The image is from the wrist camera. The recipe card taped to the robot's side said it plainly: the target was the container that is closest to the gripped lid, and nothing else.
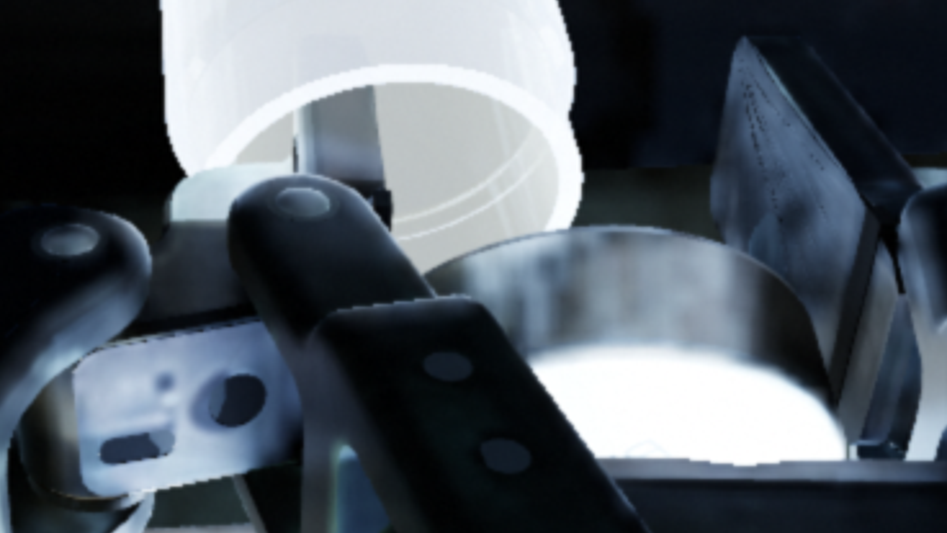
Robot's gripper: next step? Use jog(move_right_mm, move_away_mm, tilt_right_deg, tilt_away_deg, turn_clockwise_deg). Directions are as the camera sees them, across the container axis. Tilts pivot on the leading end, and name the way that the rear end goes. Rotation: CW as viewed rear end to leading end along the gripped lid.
jog(-14.5, -11.7, 4, 0, 0)
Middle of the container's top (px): [387, 208]
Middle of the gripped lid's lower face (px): [575, 371]
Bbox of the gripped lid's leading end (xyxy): [347, 223, 813, 490]
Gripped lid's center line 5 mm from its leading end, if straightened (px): [585, 414]
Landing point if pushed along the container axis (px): [545, 253]
